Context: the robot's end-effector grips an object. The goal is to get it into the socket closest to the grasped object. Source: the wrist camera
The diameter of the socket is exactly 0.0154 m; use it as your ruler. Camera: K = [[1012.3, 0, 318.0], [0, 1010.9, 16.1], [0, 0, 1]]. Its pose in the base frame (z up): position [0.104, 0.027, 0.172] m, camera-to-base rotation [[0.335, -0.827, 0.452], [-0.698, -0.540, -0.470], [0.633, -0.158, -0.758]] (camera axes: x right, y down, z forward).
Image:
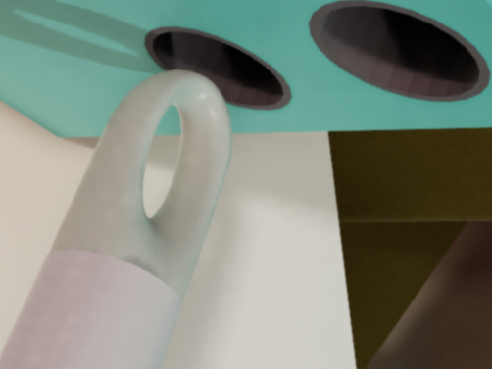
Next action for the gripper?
Tilt the object's tail end 2° left and 12° away from the camera, pivoting on its leading end. Shift the object 1.8 mm right. Then guide it straight in.
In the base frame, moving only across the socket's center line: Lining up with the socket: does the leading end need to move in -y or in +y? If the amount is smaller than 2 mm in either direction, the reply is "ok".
ok
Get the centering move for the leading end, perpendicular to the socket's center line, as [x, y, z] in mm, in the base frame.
[0.0, -1.4, 1.3]
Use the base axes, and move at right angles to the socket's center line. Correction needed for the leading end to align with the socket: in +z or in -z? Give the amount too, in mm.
1.3 mm +z
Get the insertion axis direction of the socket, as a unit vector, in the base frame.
[1.00, 0.00, 0.00]
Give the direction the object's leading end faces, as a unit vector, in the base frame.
[0.98, -0.06, -0.21]
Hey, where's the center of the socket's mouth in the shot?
(217, 70)
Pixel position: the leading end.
(194, 80)
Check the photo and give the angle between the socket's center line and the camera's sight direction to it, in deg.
68
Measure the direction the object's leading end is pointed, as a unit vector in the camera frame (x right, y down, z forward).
[0.23, -0.74, 0.63]
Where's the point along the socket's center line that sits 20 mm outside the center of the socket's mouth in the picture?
(141, 239)
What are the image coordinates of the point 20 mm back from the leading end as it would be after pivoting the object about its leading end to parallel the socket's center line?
(116, 251)
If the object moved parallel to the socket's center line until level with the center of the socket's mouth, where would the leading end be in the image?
(201, 65)
